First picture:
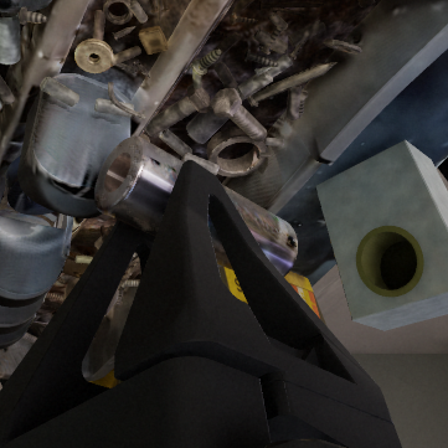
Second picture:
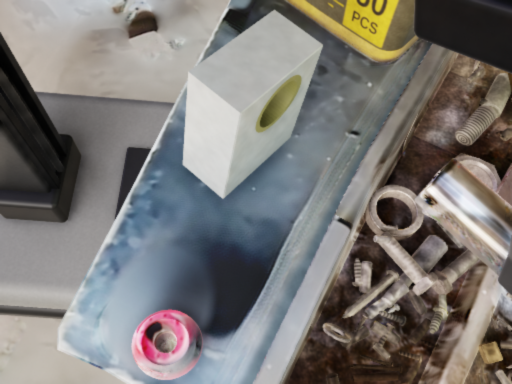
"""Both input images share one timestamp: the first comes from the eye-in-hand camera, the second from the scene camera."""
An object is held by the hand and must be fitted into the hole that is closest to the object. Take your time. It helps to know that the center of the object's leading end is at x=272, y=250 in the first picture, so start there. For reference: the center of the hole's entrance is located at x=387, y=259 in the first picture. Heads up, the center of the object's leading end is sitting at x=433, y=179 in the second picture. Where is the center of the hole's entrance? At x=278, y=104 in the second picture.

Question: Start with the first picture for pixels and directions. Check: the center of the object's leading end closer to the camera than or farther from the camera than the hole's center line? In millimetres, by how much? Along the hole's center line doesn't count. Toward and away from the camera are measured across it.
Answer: 0.3 mm farther

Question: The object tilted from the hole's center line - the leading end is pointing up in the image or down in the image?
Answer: down

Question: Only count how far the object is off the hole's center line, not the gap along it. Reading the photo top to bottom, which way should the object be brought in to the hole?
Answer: Toward the top
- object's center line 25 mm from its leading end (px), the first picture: x=232, y=231
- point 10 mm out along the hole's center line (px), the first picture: x=377, y=255
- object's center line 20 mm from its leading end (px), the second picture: x=466, y=207
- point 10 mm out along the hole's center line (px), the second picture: x=293, y=115
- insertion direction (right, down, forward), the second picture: [-0.75, -0.62, 0.22]
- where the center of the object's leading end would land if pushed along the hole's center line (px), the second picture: x=297, y=76
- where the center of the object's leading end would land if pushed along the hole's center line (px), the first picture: x=377, y=291

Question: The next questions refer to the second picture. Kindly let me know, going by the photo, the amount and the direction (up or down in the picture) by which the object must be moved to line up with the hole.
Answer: Down, 16.8 mm
